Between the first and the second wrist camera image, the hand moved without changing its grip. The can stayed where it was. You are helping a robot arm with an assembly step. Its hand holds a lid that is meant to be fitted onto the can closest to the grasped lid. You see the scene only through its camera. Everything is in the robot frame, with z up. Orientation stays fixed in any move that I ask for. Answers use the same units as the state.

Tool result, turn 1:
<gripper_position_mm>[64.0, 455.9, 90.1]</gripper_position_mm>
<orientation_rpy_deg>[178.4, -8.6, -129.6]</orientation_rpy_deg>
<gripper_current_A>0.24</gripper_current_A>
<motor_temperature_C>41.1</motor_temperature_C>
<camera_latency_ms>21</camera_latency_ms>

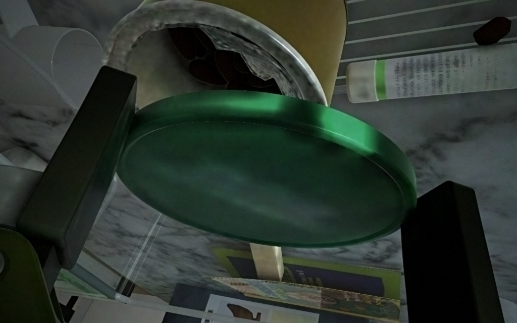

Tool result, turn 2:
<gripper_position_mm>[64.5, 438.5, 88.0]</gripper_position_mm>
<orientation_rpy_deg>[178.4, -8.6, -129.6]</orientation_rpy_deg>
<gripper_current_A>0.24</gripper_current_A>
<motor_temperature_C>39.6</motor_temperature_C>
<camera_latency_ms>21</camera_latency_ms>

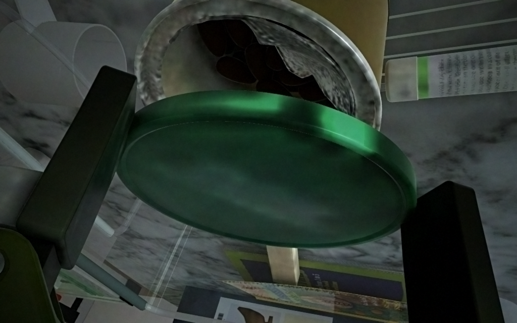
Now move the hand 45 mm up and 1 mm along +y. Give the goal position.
[64.5, 439.5, 133.0]

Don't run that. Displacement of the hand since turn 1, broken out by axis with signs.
[0.5, -17.4, -2.1]
